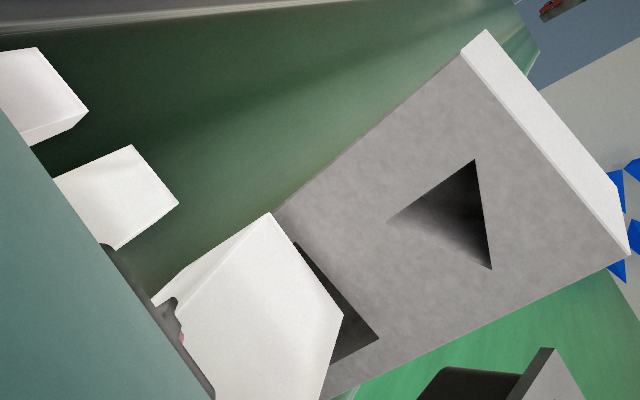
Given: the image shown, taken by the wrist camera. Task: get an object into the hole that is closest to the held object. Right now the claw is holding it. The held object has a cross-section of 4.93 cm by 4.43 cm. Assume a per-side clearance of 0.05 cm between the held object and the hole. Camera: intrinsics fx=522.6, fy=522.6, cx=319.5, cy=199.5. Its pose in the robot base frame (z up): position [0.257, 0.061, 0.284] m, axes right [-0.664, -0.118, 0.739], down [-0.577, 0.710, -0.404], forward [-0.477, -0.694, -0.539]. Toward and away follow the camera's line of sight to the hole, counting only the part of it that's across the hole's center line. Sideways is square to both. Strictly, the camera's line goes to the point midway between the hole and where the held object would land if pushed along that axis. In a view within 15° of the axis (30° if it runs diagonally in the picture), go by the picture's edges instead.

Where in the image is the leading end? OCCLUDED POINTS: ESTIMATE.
[262, 291]

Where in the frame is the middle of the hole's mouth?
[301, 313]

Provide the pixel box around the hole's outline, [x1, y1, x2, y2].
[230, 241, 380, 377]

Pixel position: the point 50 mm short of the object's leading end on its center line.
[214, 364]

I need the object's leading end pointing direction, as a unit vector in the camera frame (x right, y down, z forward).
[0.19, -0.28, 0.94]

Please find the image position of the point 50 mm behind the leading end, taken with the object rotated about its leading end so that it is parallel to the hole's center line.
[184, 376]

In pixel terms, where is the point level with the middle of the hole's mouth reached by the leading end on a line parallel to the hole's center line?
[274, 278]

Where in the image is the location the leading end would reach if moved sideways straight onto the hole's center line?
[290, 328]

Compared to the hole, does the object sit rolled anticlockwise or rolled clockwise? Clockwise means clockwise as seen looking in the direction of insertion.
Clockwise

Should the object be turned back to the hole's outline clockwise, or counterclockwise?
counterclockwise

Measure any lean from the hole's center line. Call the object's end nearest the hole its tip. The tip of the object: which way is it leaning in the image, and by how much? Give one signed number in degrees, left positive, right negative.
5.6°

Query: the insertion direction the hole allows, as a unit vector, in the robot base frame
[-0.44, -0.90, 0.00]

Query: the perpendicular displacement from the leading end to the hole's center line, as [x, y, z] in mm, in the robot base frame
[-16.6, 8.1, 0.9]

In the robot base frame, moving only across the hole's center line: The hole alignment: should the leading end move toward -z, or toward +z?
+z

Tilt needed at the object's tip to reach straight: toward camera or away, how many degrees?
Toward, 13.8°

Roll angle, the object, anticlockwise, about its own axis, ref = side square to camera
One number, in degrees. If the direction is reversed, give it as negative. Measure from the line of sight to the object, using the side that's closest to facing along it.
-22.6

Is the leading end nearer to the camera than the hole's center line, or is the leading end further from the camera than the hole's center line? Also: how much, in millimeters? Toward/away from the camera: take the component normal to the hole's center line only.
Nearer, 6 mm

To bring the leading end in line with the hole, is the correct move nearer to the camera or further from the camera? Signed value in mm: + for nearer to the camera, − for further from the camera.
-6

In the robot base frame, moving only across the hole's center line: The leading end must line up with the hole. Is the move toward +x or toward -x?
-x

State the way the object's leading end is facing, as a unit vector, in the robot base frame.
[-0.41, -0.87, -0.26]
